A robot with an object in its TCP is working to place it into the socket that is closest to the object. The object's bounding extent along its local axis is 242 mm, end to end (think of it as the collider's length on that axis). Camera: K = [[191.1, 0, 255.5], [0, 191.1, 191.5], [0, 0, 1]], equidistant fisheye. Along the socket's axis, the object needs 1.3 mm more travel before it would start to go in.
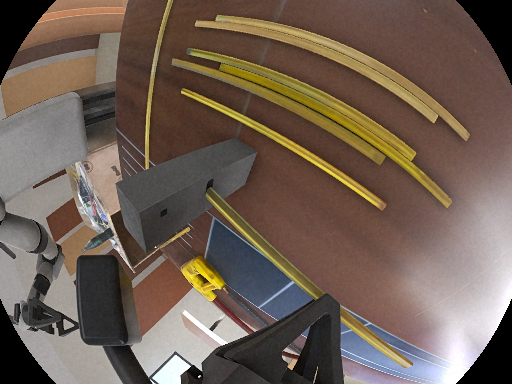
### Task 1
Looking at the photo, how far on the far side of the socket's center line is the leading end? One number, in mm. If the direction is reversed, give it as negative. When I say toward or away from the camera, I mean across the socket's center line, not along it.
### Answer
+2
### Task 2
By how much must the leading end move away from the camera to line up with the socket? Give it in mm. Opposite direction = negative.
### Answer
-2
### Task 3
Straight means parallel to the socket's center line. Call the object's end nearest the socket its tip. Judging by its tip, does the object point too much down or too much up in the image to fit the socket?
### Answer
up
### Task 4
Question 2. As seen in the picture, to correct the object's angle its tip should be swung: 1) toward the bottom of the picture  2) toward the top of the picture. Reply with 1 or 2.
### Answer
1
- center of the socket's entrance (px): (209, 186)
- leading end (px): (208, 192)
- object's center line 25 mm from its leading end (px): (230, 214)
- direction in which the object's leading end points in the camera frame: [-0.72, -0.64, 0.27]
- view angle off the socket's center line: 64°
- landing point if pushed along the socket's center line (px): (207, 191)
